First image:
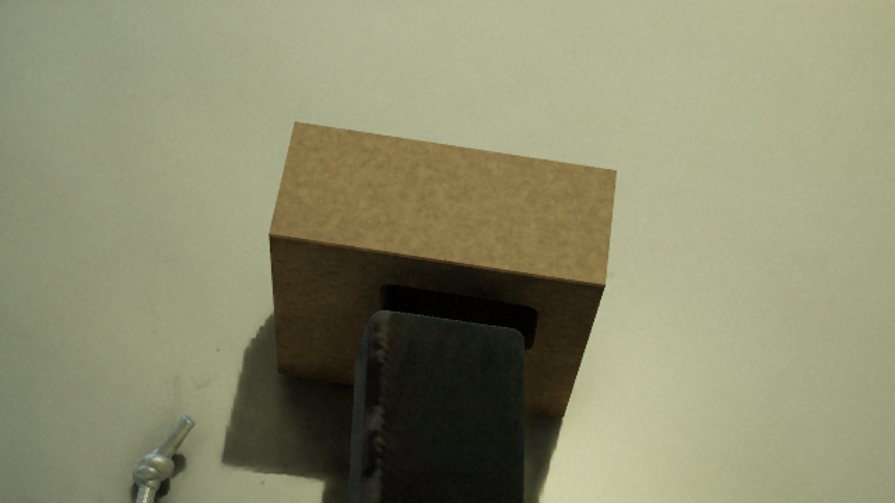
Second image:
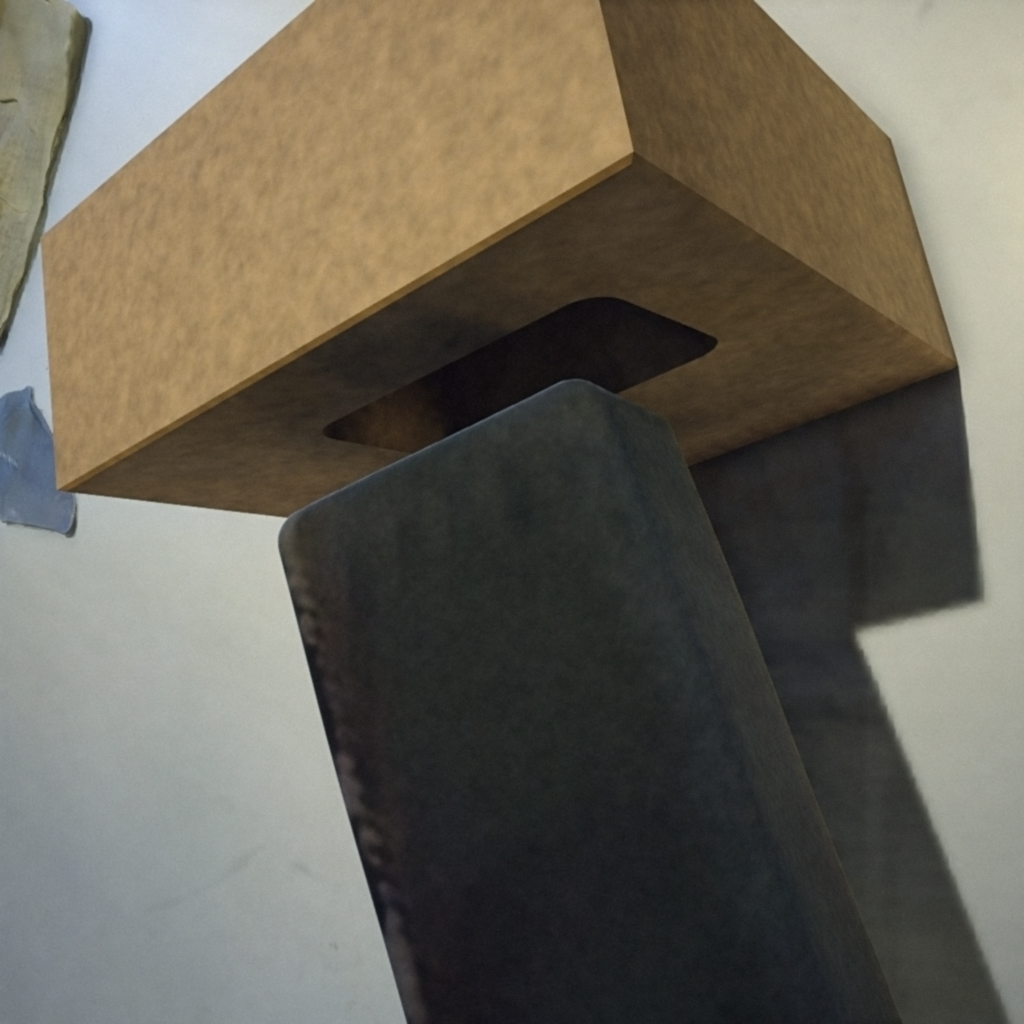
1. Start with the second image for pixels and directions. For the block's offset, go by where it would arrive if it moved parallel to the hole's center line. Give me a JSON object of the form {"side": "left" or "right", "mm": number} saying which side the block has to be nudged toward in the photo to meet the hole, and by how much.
{"side": "right", "mm": 8}
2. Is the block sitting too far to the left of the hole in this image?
Yes
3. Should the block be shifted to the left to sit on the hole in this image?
No
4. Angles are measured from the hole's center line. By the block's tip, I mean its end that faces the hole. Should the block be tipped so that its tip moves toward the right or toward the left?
Its tip should move toward the right.
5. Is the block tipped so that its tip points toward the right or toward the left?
Its tip points toward the left.
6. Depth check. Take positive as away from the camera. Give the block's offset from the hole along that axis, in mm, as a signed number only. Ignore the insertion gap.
-3
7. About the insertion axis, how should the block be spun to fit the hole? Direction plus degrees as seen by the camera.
CCW 11°
